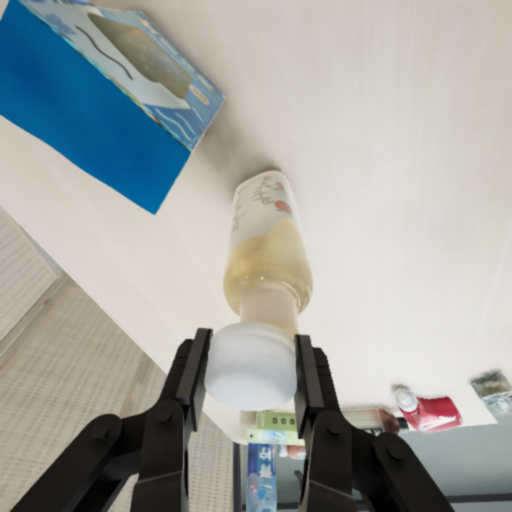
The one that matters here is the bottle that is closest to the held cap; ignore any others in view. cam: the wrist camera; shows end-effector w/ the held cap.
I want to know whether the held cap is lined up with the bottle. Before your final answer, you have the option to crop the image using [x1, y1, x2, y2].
[80, 210, 300, 430]
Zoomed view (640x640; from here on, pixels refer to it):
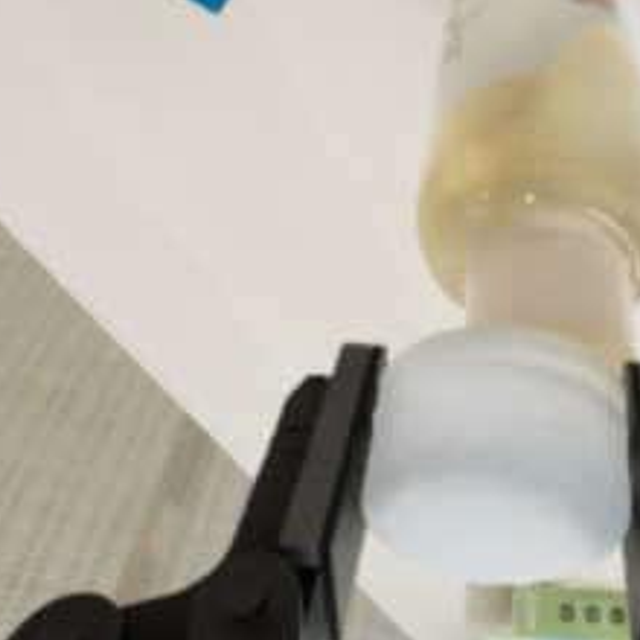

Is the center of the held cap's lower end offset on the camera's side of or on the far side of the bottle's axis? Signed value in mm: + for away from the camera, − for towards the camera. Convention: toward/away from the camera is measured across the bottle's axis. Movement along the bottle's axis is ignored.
-16.7

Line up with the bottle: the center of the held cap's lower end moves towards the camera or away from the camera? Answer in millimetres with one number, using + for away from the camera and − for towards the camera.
16.7

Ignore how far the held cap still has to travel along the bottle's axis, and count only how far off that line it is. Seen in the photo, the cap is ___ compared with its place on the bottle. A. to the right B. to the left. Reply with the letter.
B

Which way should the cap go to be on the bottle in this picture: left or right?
right

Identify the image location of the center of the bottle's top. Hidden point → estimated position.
(549, 377)

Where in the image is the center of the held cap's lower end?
(501, 402)

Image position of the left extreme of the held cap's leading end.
(377, 399)

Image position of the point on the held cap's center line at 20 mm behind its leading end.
(495, 524)

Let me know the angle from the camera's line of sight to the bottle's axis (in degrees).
55 degrees

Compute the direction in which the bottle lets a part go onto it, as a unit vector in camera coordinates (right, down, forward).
[0.02, -0.61, 0.79]

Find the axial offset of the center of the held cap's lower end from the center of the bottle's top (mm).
16.5 mm

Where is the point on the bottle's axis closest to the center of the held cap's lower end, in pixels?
(551, 457)

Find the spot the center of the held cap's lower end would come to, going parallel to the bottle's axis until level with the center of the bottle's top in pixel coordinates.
(504, 322)
